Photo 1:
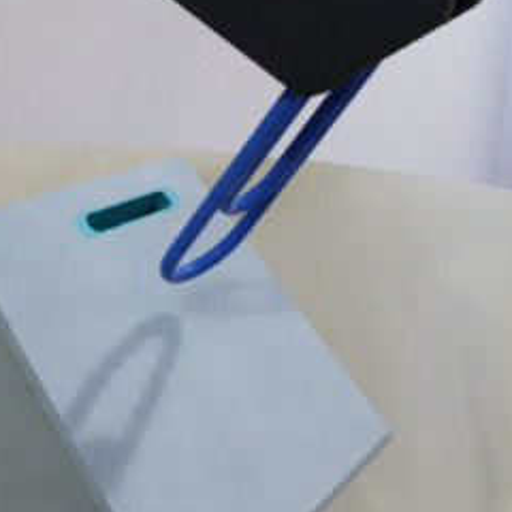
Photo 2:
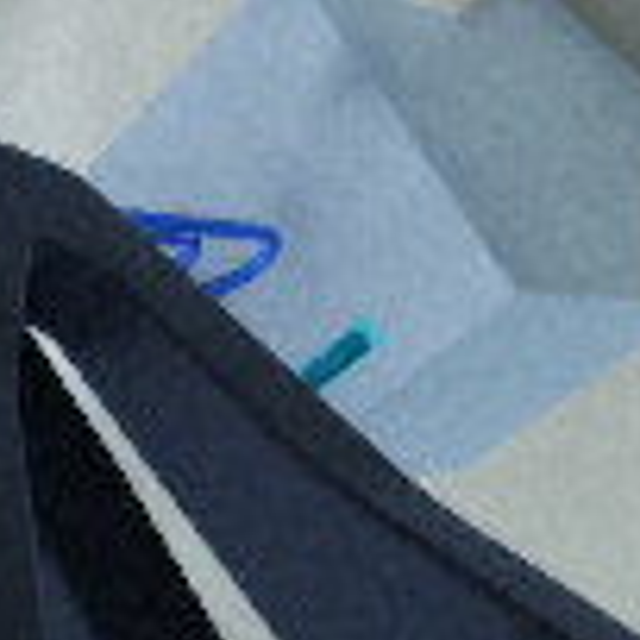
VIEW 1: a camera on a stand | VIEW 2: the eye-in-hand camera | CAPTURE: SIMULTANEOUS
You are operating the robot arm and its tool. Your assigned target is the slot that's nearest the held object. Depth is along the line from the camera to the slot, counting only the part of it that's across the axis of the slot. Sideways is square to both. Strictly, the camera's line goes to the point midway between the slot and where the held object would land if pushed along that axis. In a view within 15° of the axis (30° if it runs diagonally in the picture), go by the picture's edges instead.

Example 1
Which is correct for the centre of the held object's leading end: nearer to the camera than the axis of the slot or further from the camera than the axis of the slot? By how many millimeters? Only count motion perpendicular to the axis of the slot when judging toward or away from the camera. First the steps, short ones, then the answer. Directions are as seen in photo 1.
Photo 1: leading end at [182, 277], slot at [130, 210]
Photo 2: leading end at [260, 266], slot at [317, 374]
Let g be the gap along the axis, d the offset away from photo 1's camera, and s the offset to the right in photo 1
s ≈ 8.3 mm
In photo 1 it looks -2.2 mm out along the axis: 0.75 g + 0.66 d - 0.04 s = -2.2
In photo 2 it looks -9.4 mm across the axis (down is positive): 0.82 d - 0.57 s = -9.4
Solving: g = 2.5 mm, d = -5.7 mm
Answer: 5.7 mm nearer
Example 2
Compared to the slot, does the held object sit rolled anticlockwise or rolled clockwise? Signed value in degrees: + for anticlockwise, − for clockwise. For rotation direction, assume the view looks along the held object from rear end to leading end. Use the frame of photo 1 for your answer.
-3
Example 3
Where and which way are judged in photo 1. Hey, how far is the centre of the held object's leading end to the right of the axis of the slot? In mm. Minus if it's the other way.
8.3
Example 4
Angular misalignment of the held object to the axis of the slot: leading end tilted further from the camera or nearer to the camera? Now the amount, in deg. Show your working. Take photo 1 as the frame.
Leading end at [182, 277]
20 mm back along its center line: [290, 134]
If it were straight, that would be at [290, 136]
The difference has a component of 1.1 px further from the camera
At about 5.94 px/mm, that's 1.1 / 5.94 = 0.2 mm
Its rear end leans asin(0.2 / 20) = 1° that way, so its leading end points nearer to the camera
Answer: 1° nearer
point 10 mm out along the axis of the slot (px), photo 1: [175, 146]
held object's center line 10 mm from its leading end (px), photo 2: [186, 261]
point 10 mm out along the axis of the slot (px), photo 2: [245, 376]
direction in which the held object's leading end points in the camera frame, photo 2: [0.68, 0.08, 0.73]
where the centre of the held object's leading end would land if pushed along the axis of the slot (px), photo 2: [277, 268]
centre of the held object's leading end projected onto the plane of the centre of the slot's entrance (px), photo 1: [170, 293]
